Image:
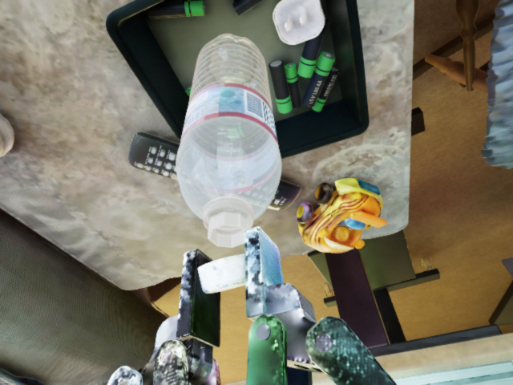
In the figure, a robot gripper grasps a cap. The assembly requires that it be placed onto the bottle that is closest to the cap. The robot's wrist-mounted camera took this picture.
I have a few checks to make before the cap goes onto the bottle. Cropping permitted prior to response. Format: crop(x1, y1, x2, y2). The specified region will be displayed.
crop(150, 160, 300, 310)
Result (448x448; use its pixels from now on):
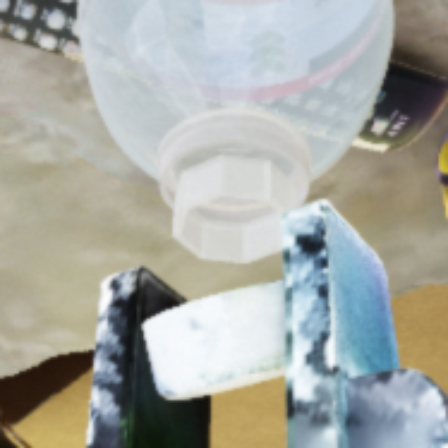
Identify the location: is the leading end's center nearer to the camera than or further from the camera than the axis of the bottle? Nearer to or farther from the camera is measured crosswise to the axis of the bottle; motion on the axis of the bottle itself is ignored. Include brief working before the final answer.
Leading end at [234, 302], bottle at [234, 228]
Gap along the axis ≈ 22.5 mm
Pushed straight on, it lands at [236, 180]
Its miss has a component of 48.8 px nearer to the camera
Scale that way ≈ 3.63 px/mm
Offset = 48.8 / 3.63 = 13.4 mm
Answer: Nearer
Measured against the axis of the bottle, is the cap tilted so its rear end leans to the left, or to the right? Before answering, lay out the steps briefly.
Leading end at [234, 302]
10 mm back along its center line: [250, 372]
If it were straight, that would be at [233, 366]
The difference has a component of 17.0 px to the right
At about 7.2 px/mm, that's 17.0 / 7.2 = 2.4 mm
Its rear end leans asin(2.4 / 10) = 14° that way, so its leading end points to the left
Answer: Right
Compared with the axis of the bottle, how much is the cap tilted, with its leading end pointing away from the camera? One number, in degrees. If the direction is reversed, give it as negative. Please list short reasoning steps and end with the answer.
If it were straight, the cap would be seen about 59° from end-on
It's seen about 83° from end-on
Its rear end leans 83 - 59 = 24° further from the camera, so its leading end points nearer to the camera
Answer: -24
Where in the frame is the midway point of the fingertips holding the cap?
[249, 271]
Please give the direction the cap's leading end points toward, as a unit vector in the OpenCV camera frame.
[-0.25, -0.92, 0.31]
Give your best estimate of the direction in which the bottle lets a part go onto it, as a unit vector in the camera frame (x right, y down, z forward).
[-0.05, -0.73, 0.68]
